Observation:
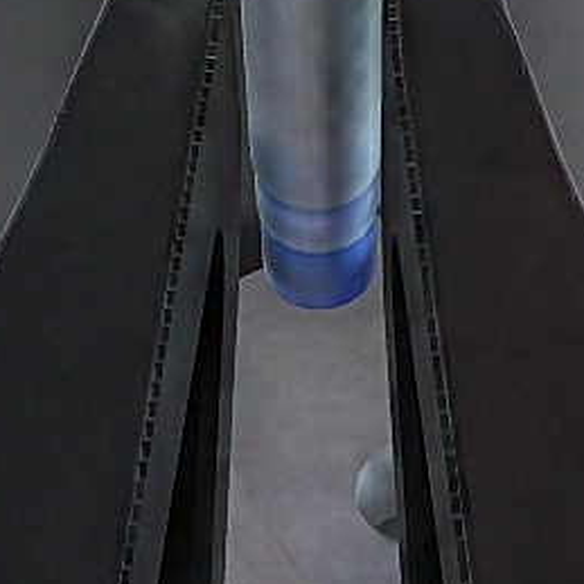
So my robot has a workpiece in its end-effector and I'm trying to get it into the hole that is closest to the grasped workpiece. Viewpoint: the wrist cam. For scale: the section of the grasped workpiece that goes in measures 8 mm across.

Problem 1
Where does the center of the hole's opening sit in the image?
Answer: (418, 491)
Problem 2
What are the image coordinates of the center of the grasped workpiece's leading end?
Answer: (319, 269)
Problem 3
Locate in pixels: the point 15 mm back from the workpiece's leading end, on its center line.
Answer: (315, 126)
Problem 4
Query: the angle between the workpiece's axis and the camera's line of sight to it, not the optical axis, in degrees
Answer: 37
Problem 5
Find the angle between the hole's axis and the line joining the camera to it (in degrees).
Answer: 32
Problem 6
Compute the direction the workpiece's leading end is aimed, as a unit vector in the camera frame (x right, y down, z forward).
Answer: [-0.03, 0.64, 0.77]
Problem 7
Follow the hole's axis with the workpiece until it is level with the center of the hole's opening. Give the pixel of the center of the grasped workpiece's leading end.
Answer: (324, 446)
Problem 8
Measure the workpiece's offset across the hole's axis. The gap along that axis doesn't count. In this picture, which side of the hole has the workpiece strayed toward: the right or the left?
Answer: It has strayed toward the left.
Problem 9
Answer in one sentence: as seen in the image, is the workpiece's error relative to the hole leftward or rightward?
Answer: Its error is leftward.
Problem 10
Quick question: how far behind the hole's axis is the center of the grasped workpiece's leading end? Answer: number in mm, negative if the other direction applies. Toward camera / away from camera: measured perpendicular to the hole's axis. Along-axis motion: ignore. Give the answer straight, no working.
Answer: 4.0
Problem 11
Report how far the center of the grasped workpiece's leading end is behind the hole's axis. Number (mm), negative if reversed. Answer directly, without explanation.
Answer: 4.0
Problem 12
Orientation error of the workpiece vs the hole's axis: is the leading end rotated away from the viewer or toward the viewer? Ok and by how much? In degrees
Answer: 0°
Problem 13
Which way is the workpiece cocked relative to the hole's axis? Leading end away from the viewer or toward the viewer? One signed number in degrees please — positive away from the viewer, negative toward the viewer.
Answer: 0
